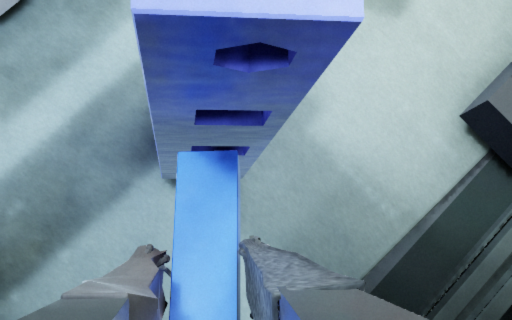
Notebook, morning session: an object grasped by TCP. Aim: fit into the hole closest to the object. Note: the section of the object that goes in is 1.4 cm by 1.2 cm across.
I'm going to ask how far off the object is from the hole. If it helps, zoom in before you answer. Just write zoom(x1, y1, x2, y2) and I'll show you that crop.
zoom(50, 40, 330, 320)
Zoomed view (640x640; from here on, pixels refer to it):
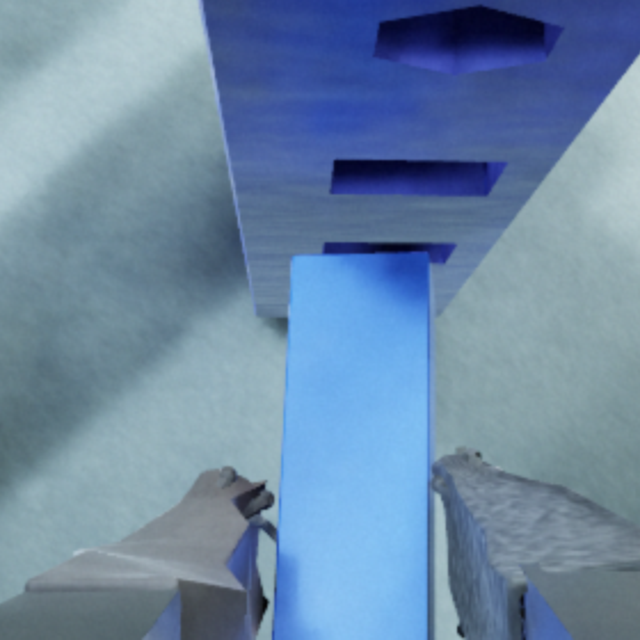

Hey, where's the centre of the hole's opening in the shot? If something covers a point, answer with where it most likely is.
(415, 178)

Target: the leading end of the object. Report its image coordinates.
(365, 278)

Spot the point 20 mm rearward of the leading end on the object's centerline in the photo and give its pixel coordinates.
(361, 460)

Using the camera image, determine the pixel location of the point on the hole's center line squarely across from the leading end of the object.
(416, 273)

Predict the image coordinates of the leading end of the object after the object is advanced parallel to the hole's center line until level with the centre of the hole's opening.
(365, 185)

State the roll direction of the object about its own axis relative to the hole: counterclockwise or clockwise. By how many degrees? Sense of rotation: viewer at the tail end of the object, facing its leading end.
9° counterclockwise

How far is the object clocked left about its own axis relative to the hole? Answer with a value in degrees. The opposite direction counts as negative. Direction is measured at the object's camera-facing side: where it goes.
9

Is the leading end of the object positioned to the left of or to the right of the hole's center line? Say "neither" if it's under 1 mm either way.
left

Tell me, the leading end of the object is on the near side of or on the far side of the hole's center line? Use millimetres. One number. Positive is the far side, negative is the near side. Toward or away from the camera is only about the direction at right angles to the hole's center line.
2.8

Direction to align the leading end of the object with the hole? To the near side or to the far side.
near side

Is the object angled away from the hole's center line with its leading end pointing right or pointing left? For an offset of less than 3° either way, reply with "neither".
neither

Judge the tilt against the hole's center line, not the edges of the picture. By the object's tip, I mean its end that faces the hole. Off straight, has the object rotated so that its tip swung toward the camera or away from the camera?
Away from the camera

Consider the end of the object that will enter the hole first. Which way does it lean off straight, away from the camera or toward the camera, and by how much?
Away from the camera, 17°

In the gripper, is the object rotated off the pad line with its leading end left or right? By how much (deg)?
3° right

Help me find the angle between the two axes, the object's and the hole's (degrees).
17
